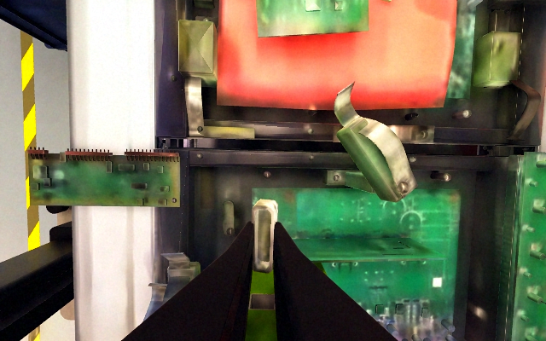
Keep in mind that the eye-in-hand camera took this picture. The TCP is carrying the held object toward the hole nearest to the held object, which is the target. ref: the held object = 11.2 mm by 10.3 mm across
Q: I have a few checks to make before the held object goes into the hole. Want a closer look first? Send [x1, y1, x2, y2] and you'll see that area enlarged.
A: [160, 170, 320, 330]
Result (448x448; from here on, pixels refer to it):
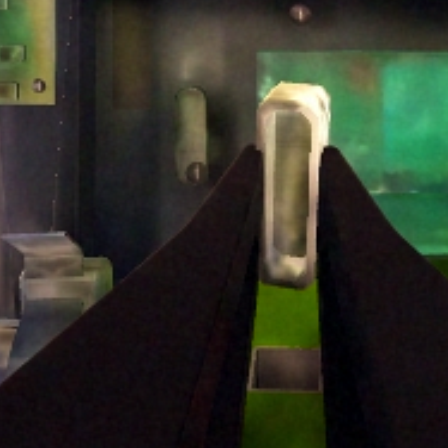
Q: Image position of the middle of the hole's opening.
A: [288, 368]
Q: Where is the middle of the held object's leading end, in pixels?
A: [289, 270]
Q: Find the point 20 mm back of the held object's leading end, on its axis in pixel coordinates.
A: [292, 173]
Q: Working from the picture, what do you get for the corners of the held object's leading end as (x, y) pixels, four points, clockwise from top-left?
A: [269, 250], [321, 258], [311, 292], [255, 283]
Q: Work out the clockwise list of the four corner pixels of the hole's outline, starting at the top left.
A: [256, 348], [321, 349], [323, 390], [251, 389]
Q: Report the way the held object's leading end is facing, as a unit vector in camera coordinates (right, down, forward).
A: [-0.04, 0.98, 0.20]
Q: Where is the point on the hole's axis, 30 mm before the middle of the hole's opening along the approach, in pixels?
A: [291, 208]
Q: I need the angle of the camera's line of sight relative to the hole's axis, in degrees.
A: 56°
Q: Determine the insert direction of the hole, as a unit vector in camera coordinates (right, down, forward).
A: [-0.02, 1.00, 0.05]
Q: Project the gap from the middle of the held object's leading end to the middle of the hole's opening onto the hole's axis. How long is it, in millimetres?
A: 16.3 mm
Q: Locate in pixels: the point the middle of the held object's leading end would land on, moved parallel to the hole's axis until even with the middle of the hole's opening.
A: [288, 353]
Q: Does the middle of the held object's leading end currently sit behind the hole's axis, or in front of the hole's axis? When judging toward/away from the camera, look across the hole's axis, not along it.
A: Behind
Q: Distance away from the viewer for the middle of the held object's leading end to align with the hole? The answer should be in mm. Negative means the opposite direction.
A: -4.2
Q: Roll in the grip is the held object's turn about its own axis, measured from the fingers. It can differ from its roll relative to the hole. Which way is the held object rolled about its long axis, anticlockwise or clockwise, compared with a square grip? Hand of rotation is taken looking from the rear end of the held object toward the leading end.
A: Clockwise
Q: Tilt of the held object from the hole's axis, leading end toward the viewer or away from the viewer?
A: Away
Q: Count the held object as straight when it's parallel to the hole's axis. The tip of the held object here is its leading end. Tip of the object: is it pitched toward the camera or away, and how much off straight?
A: Away, 9°
